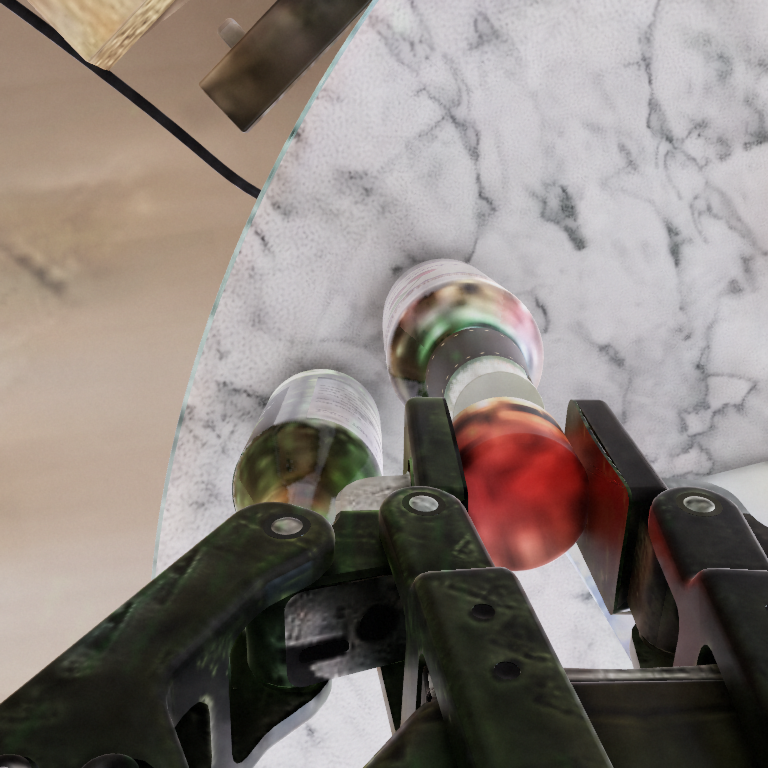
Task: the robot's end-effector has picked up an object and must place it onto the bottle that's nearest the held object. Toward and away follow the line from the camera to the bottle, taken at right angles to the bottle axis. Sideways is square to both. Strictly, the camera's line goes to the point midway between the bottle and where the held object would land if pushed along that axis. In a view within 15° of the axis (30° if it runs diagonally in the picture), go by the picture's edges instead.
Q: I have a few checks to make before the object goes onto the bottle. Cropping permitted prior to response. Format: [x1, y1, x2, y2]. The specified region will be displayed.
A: [310, 320, 590, 600]
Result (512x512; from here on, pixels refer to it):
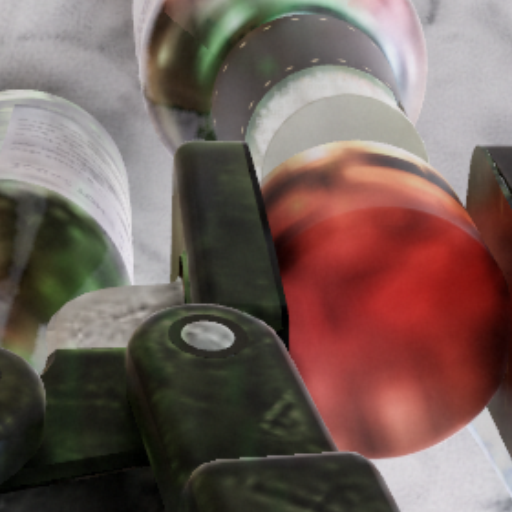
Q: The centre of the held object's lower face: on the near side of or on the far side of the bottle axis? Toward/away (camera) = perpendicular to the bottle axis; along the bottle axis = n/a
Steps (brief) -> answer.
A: Leading end at [349, 257], bottle at [345, 177]
Gap along the axis ≈ 39.6 mm
Pushed straight on, it lands at [305, 167]
Its miss has a component of 28.0 px to the near side
Scale that way ≈ 7.78 px/mm
Offset = 28.0 / 7.78 = 3.6 mm
So: near side
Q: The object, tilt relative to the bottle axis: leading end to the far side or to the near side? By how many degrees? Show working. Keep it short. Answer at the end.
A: If it were straight, the object would be seen about 18° from end-on
It's seen about 22° from end-on
Its rear end leans 22 - 18 = 4° to the far side, so its leading end points to the near side
So: 4° to the near side
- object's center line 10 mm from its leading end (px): [366, 293]
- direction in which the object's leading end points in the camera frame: [-0.04, -0.27, 0.96]
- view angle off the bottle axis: 16°
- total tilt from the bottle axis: 4°
